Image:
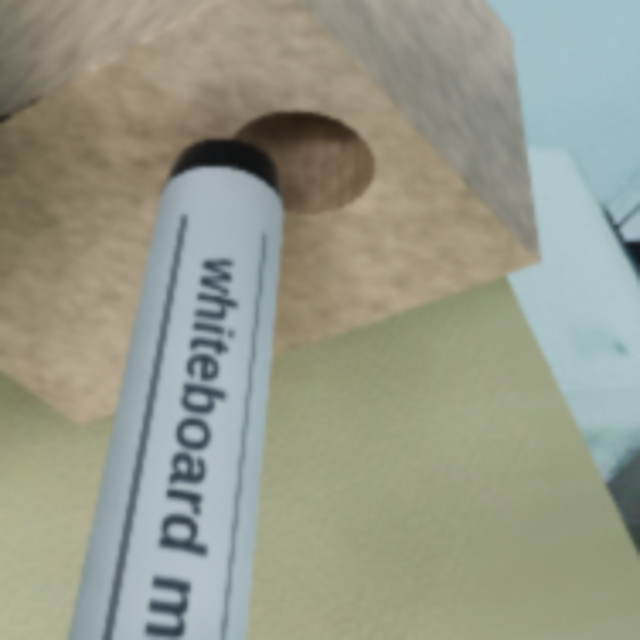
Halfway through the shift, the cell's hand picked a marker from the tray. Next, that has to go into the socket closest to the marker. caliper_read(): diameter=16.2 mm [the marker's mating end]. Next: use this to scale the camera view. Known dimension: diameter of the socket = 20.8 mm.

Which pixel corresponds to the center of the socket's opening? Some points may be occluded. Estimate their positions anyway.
(300, 164)
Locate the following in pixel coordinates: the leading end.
(227, 170)
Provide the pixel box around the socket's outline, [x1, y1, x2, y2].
[226, 110, 375, 213]
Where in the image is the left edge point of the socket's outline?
(226, 153)
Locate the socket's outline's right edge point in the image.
(374, 174)
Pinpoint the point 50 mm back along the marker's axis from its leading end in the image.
(168, 563)
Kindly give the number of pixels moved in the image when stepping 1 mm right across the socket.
7.2
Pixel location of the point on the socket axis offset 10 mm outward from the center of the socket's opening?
(294, 221)
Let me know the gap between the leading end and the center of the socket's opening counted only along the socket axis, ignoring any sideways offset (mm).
5.0 mm
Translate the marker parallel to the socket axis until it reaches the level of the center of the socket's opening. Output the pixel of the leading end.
(231, 143)
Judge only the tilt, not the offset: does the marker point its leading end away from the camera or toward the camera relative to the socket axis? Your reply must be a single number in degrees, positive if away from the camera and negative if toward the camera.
0
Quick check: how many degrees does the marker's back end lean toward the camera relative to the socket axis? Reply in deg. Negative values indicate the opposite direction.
0
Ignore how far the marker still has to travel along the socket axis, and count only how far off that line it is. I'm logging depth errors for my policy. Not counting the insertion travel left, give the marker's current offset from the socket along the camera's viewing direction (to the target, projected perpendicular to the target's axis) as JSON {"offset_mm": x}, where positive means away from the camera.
{"offset_mm": -2.2}
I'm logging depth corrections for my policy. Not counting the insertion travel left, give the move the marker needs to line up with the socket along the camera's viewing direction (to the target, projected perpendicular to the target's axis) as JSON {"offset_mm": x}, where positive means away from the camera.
{"offset_mm": 2.2}
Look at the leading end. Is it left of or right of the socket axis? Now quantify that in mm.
left, 9.8 mm
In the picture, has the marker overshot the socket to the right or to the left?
It has overshot to the left.
